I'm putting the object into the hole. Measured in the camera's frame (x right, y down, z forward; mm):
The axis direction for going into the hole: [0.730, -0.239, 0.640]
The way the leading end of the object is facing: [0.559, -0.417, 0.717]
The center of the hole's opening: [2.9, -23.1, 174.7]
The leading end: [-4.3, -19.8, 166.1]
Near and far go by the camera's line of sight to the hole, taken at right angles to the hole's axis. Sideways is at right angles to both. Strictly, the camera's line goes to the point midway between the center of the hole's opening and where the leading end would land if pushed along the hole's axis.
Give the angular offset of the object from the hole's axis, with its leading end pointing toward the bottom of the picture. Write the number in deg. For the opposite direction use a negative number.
-11
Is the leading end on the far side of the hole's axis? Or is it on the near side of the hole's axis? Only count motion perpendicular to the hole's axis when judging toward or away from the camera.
near side
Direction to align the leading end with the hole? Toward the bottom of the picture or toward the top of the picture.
up
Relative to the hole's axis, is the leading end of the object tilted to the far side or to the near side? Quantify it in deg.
far side, 9°
